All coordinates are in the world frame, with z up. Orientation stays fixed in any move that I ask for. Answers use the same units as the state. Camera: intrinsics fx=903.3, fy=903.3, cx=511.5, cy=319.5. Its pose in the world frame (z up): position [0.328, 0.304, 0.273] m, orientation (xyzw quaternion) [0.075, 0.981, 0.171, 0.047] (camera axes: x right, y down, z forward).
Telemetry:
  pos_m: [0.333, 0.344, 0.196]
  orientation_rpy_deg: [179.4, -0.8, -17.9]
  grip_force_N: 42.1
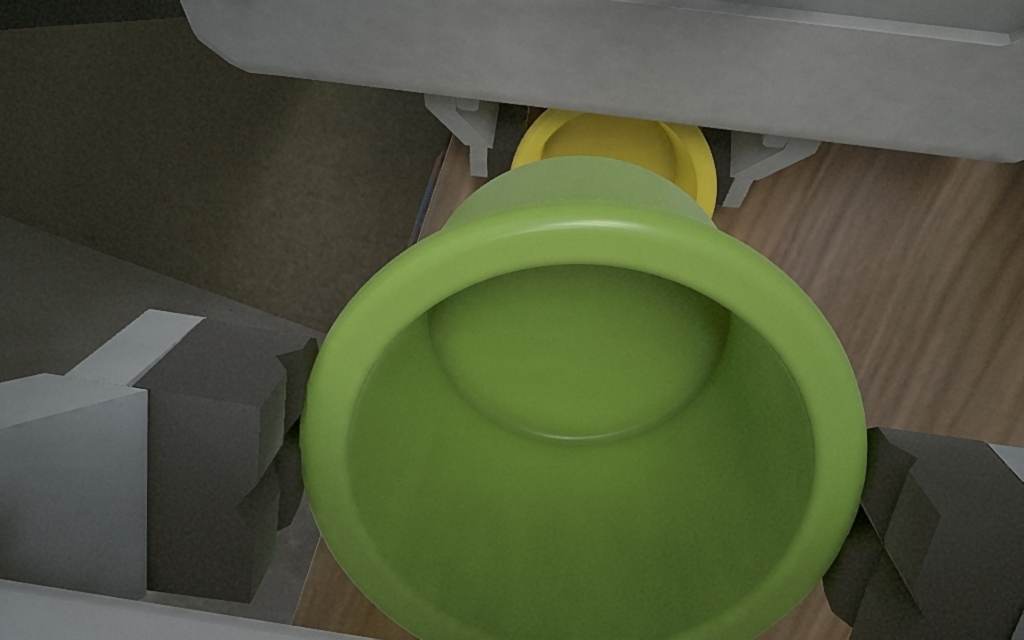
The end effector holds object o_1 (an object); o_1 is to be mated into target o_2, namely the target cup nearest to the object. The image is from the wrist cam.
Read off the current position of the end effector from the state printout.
[0.333, 0.344, 0.196]
